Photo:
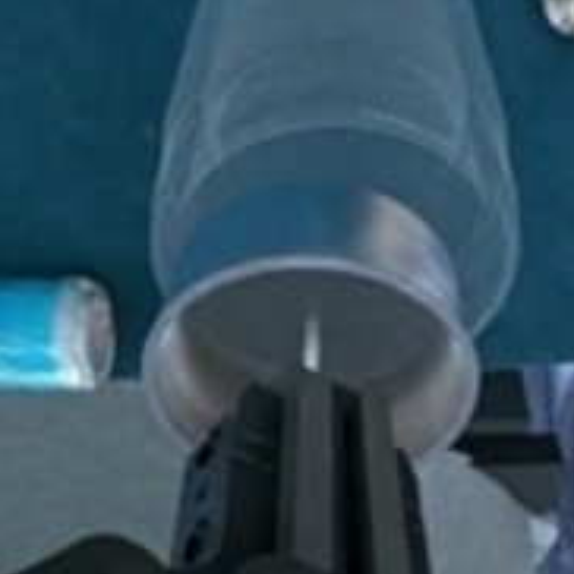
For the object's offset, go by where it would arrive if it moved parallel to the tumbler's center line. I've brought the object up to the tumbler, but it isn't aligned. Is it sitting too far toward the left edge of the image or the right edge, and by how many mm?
The left edge, 4 mm

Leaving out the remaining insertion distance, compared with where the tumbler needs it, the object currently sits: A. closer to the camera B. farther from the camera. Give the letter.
B

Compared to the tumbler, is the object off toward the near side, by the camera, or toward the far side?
Toward the far side, 5 mm.

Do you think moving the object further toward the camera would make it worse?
No

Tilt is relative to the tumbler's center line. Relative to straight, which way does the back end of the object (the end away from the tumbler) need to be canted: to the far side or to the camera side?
Far side
